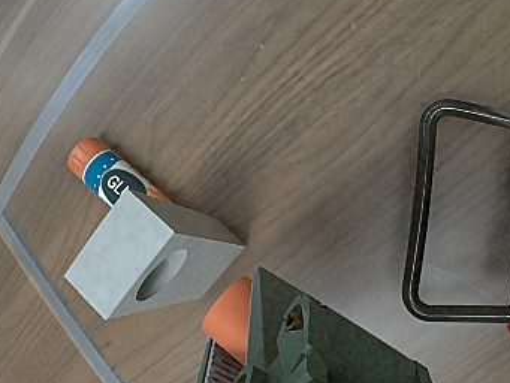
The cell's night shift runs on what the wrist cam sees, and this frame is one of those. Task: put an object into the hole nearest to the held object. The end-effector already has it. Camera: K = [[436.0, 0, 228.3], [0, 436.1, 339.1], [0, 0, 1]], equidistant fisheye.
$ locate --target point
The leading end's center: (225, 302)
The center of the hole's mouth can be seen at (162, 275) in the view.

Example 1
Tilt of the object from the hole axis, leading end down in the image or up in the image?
down

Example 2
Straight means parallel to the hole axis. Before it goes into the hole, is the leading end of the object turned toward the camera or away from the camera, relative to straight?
away

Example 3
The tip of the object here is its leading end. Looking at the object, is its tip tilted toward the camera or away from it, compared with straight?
away

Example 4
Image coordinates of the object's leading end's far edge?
(229, 308)

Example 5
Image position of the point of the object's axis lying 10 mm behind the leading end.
(244, 319)

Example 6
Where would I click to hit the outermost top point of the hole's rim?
(186, 250)

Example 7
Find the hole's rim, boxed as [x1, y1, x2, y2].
[136, 249, 187, 301]

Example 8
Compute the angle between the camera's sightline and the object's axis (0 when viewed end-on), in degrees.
78 degrees

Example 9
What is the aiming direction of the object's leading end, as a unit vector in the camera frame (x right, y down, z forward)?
[-0.75, -0.65, 0.16]

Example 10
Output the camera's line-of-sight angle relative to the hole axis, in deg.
73 degrees

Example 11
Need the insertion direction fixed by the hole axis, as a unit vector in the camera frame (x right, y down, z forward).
[-0.72, -0.69, 0.08]

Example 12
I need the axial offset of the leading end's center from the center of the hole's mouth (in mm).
26.1 mm
